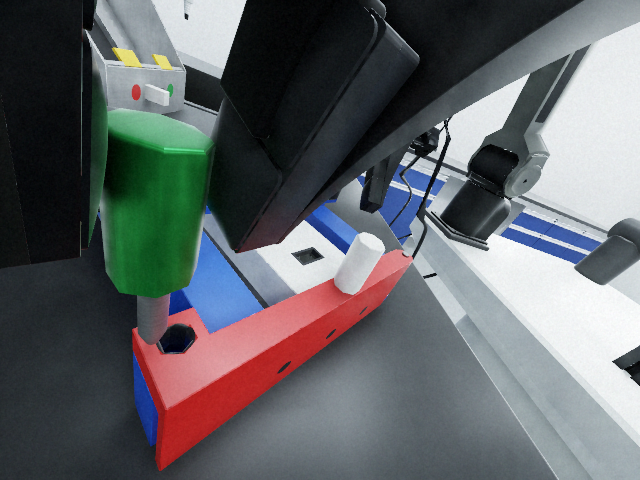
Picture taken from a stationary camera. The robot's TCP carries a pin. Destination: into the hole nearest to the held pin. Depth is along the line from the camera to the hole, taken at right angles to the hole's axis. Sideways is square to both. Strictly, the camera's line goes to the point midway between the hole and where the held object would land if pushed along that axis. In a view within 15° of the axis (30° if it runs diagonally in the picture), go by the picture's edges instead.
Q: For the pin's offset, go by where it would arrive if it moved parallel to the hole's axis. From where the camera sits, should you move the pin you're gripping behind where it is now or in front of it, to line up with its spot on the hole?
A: Behind
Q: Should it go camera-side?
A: No.
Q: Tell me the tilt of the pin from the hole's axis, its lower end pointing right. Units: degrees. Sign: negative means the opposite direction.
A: -0.3
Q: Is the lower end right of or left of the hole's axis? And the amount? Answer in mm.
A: left, 5 mm
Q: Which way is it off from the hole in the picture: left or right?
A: Left
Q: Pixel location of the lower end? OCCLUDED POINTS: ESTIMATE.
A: (152, 340)
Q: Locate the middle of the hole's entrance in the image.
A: (176, 338)
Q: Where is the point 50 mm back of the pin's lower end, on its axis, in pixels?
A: (160, 148)
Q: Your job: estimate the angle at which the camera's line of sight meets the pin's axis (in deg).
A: 32.8°
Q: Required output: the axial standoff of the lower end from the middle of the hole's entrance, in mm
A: 3 mm
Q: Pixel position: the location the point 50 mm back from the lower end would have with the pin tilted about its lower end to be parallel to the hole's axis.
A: (158, 146)
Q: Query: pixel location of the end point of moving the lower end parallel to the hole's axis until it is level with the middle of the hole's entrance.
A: (152, 347)
